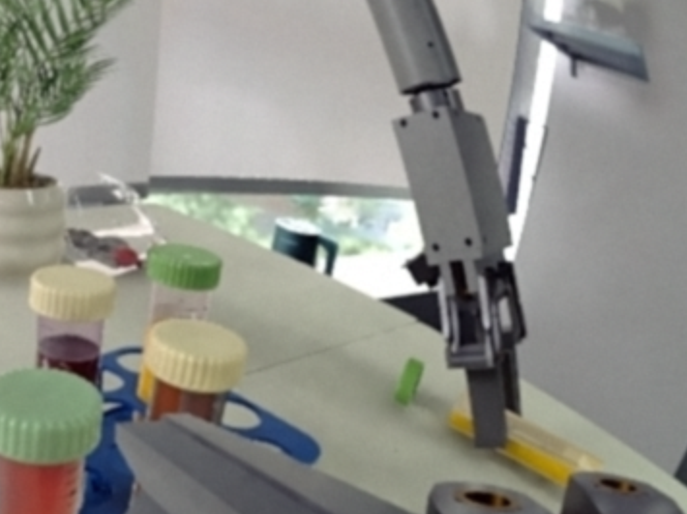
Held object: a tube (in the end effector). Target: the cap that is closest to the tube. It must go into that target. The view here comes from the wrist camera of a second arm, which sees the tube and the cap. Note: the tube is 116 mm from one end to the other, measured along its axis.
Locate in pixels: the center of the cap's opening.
(416, 385)

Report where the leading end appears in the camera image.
(457, 407)

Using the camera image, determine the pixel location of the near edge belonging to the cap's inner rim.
(415, 384)

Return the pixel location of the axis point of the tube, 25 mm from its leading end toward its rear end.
(487, 422)

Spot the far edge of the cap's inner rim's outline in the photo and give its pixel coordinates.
(417, 385)

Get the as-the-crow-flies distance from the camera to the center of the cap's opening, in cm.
53.9 cm

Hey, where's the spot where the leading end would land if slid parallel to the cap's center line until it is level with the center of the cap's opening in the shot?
(415, 387)

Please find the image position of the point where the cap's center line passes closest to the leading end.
(458, 405)

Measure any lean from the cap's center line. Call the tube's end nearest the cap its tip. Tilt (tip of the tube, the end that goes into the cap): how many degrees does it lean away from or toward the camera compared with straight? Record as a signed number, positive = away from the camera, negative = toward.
11.9°

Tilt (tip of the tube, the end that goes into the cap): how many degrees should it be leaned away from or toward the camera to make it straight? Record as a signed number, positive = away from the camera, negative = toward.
-11.9°

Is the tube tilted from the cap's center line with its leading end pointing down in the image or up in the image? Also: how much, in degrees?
0.3° down
